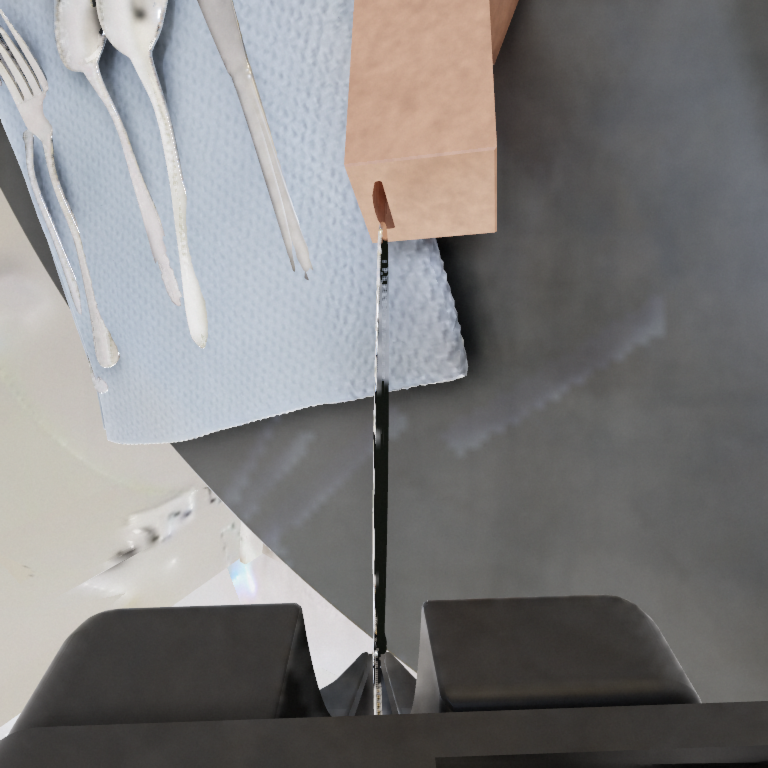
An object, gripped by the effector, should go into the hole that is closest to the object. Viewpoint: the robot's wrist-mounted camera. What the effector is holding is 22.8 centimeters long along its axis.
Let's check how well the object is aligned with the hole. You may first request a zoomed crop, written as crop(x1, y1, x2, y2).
crop(250, 120, 630, 500)
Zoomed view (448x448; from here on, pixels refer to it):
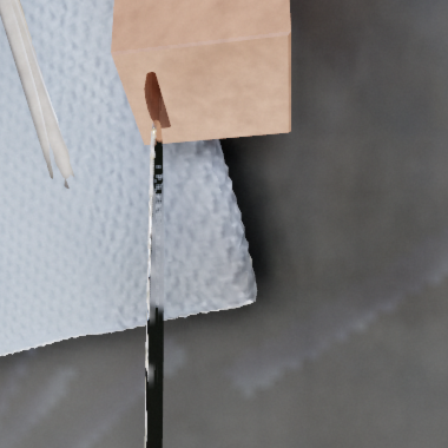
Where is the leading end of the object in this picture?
[156, 119]
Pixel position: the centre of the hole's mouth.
[154, 102]
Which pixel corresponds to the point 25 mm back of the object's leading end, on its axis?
[154, 244]
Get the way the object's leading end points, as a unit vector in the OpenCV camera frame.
[0.02, -0.98, -0.21]
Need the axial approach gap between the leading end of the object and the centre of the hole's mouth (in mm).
7.5
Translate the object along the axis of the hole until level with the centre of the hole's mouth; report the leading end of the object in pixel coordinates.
[157, 89]
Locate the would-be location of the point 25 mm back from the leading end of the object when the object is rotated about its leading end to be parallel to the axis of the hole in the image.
[153, 232]
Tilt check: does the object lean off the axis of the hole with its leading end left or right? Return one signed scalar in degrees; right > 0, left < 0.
-0.9
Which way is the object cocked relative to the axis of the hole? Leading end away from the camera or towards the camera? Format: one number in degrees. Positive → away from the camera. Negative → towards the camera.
-31.3
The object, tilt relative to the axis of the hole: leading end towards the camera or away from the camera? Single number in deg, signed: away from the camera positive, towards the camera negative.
-31.3
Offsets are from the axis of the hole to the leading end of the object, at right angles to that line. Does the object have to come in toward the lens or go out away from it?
out
